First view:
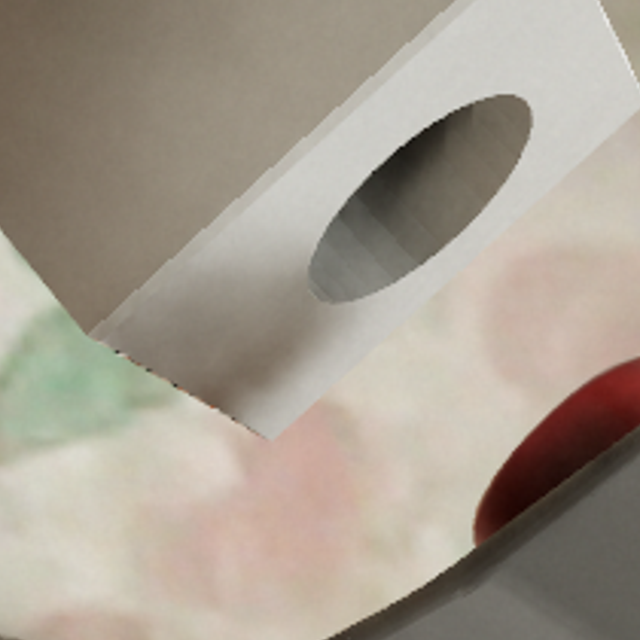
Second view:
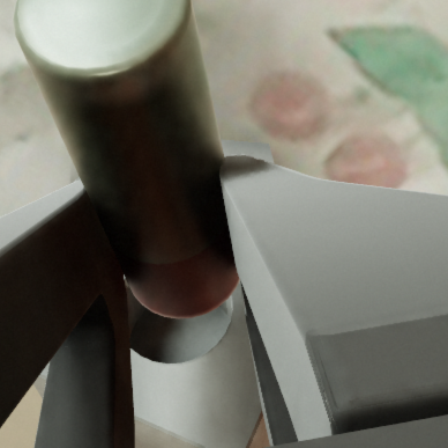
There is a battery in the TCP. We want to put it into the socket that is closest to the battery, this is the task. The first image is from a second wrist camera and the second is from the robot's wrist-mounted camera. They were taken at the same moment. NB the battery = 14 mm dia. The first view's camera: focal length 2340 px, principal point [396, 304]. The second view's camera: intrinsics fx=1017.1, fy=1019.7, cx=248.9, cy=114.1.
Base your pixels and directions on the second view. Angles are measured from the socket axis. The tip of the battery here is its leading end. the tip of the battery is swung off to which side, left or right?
right
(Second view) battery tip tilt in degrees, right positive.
3
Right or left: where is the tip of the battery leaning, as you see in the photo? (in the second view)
right
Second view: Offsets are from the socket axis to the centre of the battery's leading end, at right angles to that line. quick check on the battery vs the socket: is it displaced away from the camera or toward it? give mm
toward the camera, 1.7 mm
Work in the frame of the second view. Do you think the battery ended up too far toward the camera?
Yes
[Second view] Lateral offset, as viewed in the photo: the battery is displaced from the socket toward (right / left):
Right
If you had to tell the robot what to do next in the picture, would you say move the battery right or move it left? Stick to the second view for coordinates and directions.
I'd say move it left.
